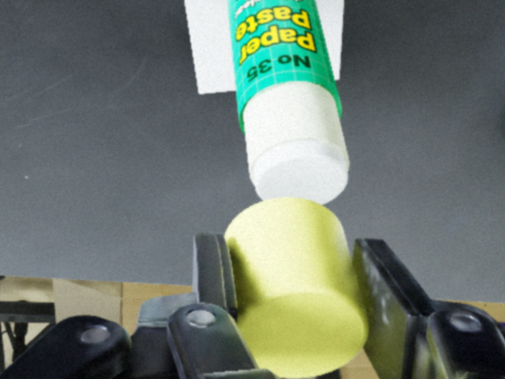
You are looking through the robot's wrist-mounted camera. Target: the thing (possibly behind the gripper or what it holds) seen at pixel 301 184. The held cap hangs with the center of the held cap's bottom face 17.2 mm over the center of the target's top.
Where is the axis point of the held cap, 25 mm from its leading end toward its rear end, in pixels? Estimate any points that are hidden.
(297, 322)
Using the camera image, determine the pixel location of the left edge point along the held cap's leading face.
(224, 251)
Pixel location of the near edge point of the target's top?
(297, 156)
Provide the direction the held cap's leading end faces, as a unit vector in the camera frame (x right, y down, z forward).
[0.01, -0.54, 0.84]
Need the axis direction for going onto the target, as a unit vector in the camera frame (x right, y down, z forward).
[-0.01, -0.73, 0.68]
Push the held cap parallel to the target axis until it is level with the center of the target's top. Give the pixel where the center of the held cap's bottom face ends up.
(275, 187)
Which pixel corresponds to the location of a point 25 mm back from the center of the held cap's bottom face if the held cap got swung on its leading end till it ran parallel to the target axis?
(296, 338)
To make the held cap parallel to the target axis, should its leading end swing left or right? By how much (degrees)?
Right, 2°
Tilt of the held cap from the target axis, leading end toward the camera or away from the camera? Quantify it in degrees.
Away, 14°
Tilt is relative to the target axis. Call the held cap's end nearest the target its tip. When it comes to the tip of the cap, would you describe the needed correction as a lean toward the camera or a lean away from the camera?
Toward
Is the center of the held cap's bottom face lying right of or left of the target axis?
Left
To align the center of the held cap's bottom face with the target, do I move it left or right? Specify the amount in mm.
Right, 7 mm
